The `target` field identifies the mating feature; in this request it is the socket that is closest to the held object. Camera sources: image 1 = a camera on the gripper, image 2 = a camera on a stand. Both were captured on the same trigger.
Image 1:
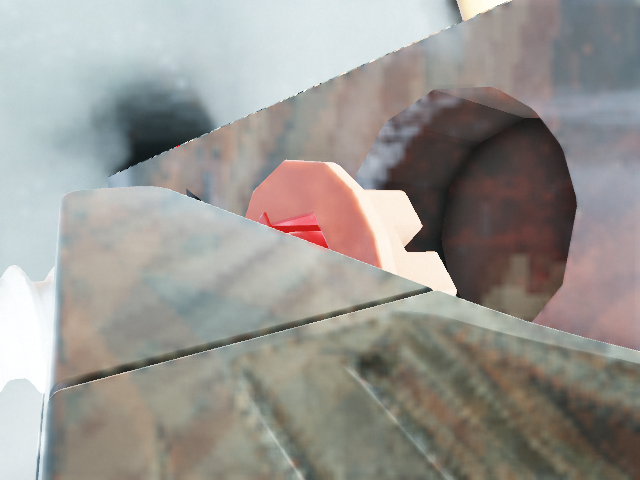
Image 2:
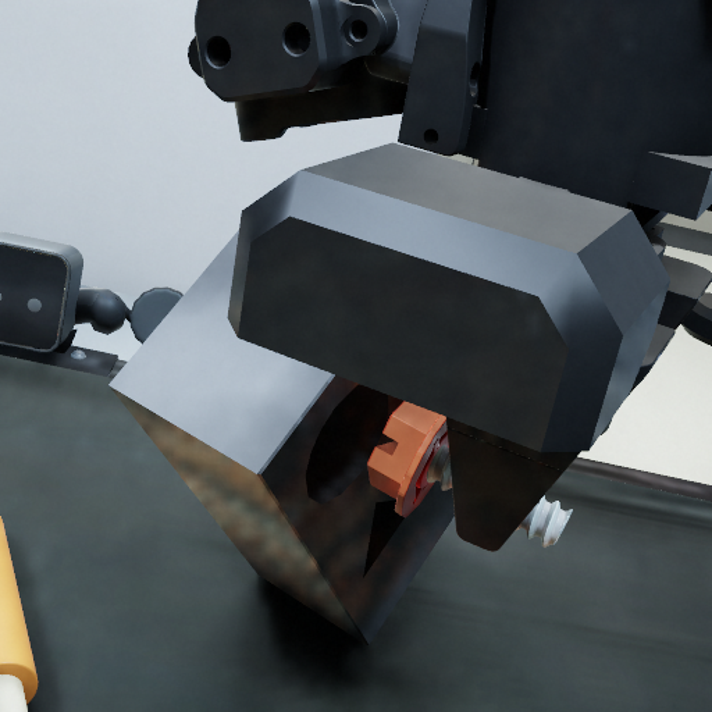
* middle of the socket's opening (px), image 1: (442, 221)
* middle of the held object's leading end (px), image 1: (380, 293)
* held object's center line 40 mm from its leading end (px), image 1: (39, 328)
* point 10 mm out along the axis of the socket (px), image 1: (391, 217)
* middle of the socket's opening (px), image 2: (348, 441)
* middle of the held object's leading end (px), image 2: (392, 435)
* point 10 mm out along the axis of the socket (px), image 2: (381, 459)
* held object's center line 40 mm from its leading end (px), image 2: (531, 513)
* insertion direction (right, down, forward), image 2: [-0.80, -0.41, 0.43]
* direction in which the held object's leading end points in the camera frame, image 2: [-0.84, -0.45, 0.28]
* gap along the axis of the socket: 0.60 cm
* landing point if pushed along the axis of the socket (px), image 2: (372, 425)
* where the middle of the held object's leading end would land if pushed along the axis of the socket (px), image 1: (411, 292)
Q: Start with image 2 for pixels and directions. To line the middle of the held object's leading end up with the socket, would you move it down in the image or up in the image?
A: down
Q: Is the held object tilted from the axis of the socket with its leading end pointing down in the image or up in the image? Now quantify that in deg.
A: up, 1°
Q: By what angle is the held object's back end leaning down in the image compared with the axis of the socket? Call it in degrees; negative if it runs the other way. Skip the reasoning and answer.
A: +1
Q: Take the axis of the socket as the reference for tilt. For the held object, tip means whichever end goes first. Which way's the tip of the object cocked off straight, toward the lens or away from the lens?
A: Toward
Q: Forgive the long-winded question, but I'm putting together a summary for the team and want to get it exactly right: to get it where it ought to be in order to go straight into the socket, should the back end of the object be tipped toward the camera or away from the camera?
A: Toward
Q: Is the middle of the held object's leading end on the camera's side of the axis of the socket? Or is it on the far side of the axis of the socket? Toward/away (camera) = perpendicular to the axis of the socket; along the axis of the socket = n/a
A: far side
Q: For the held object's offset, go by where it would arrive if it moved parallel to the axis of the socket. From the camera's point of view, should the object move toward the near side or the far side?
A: Toward the near side.
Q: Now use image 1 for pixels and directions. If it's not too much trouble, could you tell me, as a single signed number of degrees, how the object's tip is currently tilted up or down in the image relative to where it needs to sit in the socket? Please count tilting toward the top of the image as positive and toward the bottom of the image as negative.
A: +3°
